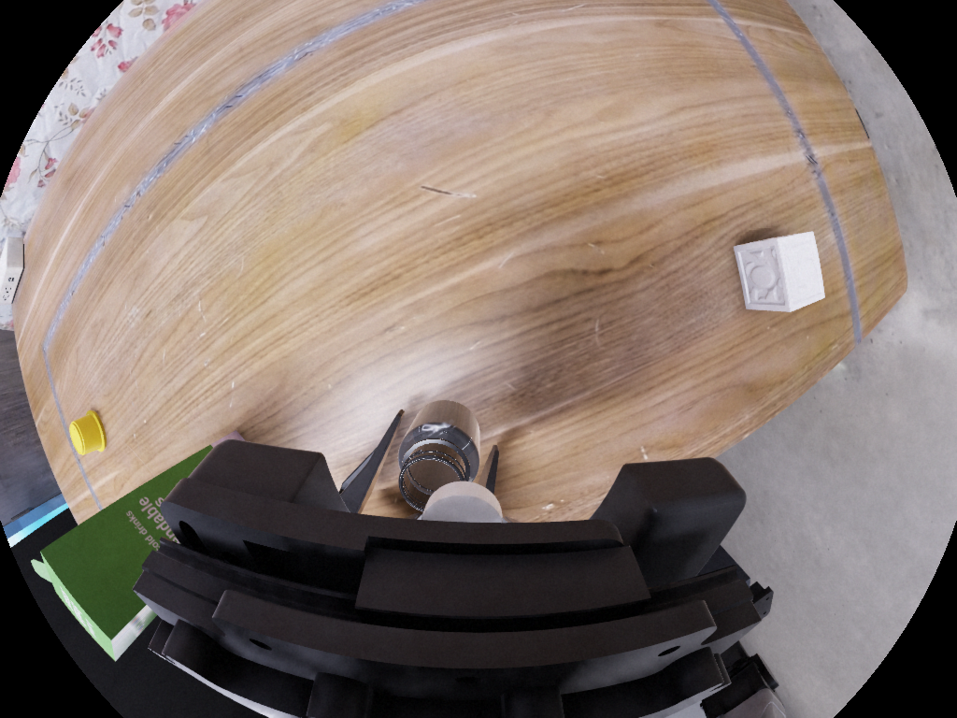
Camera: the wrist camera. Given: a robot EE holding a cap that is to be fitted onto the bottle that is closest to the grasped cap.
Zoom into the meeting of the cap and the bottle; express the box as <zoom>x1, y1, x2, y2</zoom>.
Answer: <zoom>380, 380, 580, 580</zoom>
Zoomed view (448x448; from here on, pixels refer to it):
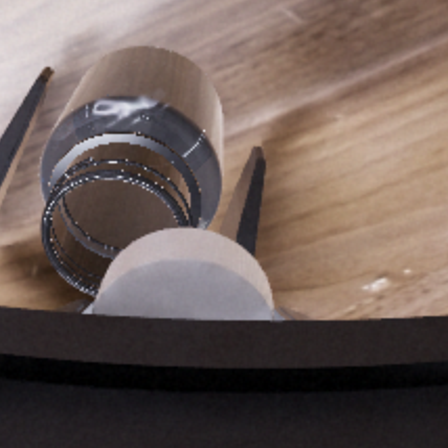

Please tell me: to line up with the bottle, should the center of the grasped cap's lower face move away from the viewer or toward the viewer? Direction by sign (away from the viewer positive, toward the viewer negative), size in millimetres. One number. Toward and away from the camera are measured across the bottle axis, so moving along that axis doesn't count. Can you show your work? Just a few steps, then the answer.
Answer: Leading end at (185, 307), bottle at (114, 240)
Gap along the axis ≈ 6.8 mm
Pushed straight on, it lands at (187, 290)
Its miss has a component of 37.6 px away from the viewer
Scale that way ≈ 3.76 px/mm
Offset = 37.6 / 3.76 = 10.0 mm
Answer: -10.0

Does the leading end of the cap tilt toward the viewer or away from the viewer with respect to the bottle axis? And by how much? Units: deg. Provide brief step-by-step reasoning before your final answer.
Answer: If it were straight, the cap would be seen about 35° from end-on
It's seen about 24° from end-on
Its rear end leans 35 - 24 = 11° toward the viewer, so its leading end points away from the viewer
Answer: 11° away

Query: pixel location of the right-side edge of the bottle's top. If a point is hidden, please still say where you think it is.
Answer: (190, 253)

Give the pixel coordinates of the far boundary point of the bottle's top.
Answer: (105, 301)

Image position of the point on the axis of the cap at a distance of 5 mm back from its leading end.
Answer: (184, 316)
